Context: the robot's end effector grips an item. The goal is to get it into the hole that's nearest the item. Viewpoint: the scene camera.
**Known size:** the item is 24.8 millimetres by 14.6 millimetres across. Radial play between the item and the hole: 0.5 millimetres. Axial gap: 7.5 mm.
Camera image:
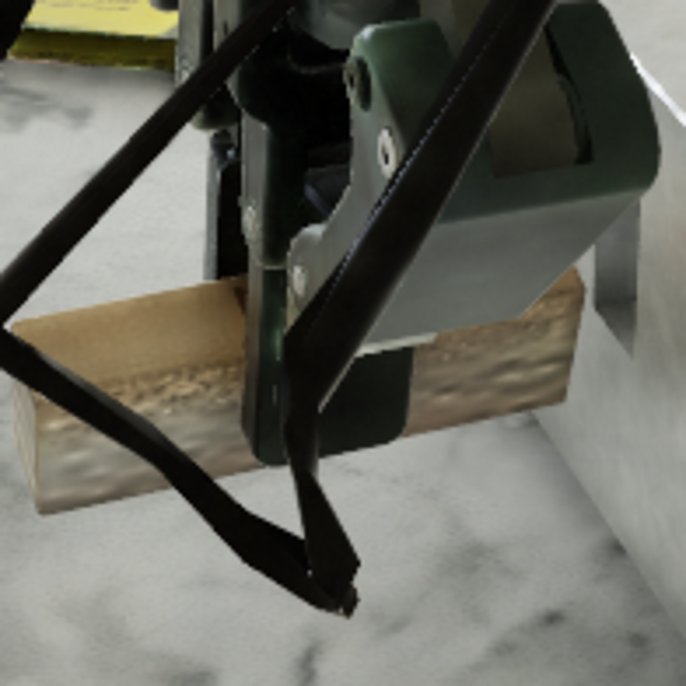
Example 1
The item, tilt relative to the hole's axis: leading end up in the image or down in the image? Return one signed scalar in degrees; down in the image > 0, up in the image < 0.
-1
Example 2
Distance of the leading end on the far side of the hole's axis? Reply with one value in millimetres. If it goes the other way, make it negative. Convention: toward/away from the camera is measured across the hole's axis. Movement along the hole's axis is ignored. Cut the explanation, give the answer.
5.5
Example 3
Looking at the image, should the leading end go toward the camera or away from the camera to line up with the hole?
toward
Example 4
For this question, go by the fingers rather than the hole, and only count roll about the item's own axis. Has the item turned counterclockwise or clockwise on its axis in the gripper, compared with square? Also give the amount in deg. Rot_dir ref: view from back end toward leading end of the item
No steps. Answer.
clockwise, 7°
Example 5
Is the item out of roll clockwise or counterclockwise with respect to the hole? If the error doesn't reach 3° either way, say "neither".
clockwise
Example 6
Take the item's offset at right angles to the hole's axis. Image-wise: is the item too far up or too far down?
Too far down
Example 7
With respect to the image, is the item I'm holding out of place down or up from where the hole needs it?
down
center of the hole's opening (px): (615, 254)
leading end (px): (560, 309)
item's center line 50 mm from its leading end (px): (208, 382)
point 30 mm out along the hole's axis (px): (407, 291)
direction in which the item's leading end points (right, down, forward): [0.93, -0.19, 0.32]
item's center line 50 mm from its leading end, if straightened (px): (207, 373)
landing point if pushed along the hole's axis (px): (610, 300)
